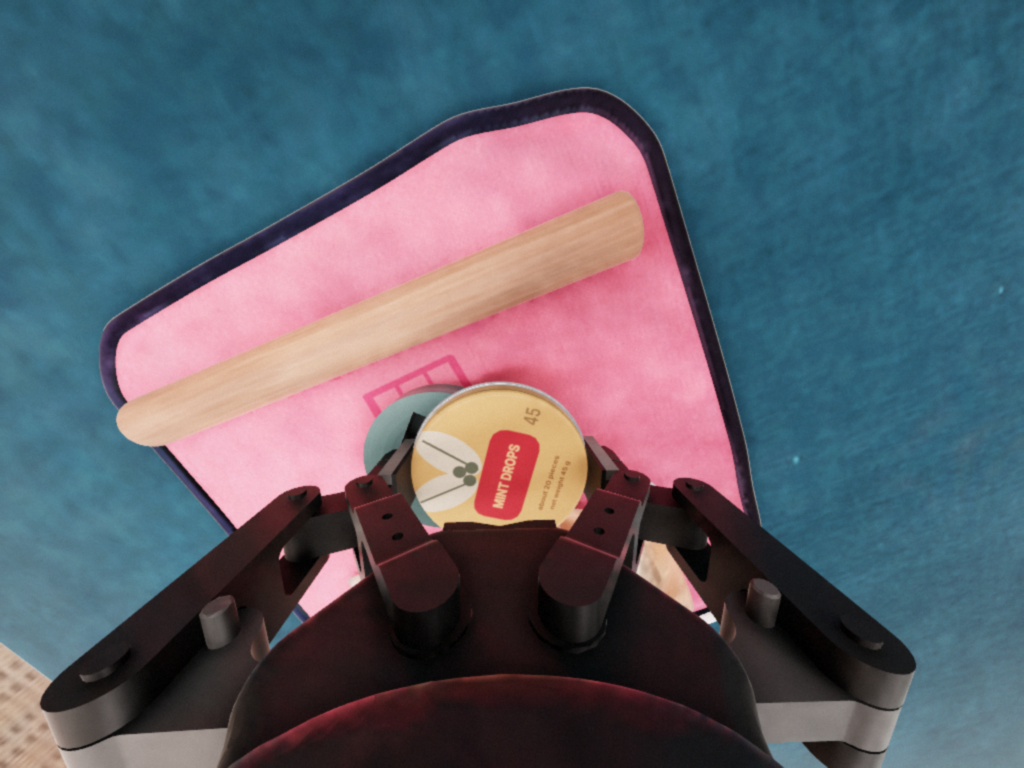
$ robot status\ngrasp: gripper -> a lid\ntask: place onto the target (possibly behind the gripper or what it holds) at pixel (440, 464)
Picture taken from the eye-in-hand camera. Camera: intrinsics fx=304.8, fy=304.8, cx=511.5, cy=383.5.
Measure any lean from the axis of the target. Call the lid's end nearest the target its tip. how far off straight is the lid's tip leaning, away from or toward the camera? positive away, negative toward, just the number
+2.1°
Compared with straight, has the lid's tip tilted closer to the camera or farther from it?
Farther from the camera.
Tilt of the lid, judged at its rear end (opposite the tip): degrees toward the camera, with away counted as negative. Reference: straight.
2.1°
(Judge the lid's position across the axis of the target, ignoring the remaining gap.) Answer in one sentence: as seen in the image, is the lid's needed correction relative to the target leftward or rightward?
Its needed correction is leftward.
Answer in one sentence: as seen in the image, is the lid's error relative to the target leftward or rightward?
Its error is rightward.
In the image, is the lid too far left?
No
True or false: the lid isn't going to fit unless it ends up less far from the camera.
False
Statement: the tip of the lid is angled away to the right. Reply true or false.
false
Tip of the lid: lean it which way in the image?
Right
